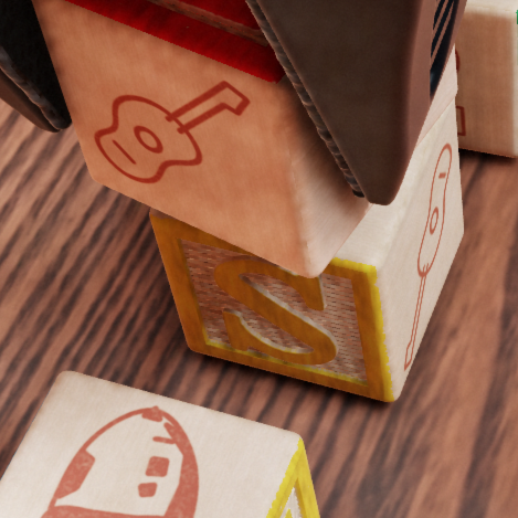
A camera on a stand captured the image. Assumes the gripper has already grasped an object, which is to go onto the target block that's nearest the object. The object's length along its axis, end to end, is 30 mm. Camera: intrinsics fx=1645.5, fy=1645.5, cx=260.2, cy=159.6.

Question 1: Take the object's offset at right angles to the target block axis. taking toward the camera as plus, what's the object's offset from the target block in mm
+13 mm
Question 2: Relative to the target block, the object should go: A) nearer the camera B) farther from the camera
B
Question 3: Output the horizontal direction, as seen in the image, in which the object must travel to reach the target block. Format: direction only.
right
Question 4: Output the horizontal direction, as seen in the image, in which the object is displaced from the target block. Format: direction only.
left
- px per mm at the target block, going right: 8.2
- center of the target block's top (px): (302, 146)
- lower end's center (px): (275, 138)
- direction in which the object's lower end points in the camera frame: [0.14, 0.65, 0.75]
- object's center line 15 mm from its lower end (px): (256, 41)
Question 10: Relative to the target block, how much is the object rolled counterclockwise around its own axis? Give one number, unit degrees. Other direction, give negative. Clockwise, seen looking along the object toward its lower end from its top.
-12
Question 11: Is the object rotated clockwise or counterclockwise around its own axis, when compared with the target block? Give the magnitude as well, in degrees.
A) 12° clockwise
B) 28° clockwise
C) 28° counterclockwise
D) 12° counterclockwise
A
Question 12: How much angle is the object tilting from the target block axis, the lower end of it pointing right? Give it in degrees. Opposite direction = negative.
0
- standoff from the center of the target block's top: 17 mm
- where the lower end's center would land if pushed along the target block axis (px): (294, 234)
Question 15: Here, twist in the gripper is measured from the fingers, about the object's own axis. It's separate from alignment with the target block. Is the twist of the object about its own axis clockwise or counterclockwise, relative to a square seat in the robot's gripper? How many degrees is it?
clockwise, 12°
